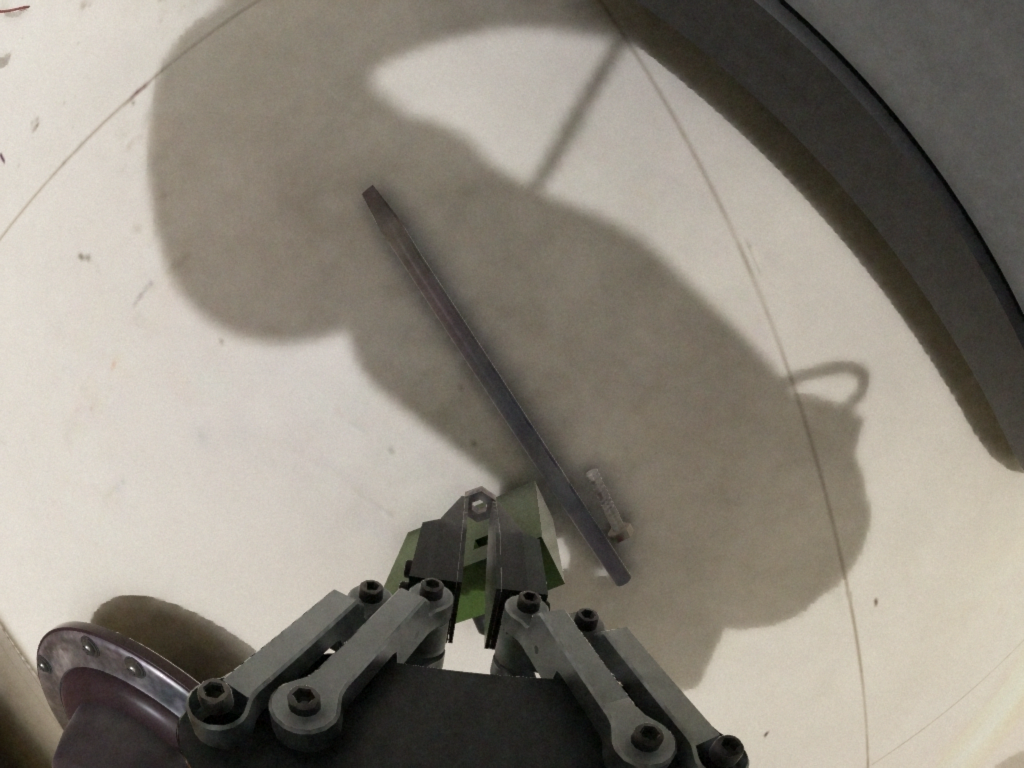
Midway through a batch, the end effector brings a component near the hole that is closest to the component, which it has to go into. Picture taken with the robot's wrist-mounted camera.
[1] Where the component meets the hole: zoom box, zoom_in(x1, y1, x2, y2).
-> zoom_in(440, 470, 550, 580)
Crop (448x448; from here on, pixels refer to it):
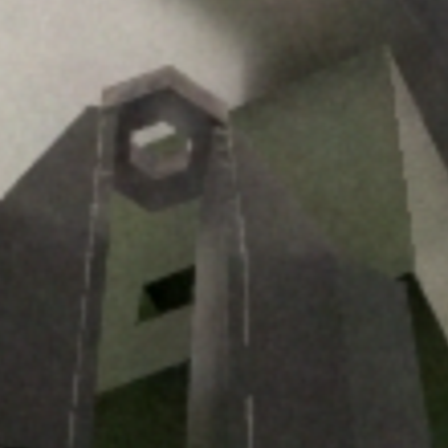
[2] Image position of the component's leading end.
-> [185, 190]
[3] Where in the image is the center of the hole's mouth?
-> [223, 271]
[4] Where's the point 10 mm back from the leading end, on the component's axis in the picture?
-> [138, 94]
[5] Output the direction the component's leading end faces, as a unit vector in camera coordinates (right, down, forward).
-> [0.37, 0.89, 0.25]
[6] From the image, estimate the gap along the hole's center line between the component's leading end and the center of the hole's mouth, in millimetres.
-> 9 mm
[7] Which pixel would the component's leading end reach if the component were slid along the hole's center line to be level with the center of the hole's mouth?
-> [231, 279]
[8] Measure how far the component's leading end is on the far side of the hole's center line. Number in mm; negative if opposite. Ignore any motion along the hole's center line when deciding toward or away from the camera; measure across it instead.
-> -3
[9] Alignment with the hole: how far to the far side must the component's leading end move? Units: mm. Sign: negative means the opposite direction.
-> 3
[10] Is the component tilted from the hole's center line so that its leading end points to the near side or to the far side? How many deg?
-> far side, 6.8°
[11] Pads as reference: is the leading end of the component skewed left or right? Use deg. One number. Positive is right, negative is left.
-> 31.9
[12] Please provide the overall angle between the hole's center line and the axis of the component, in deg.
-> 6.9°
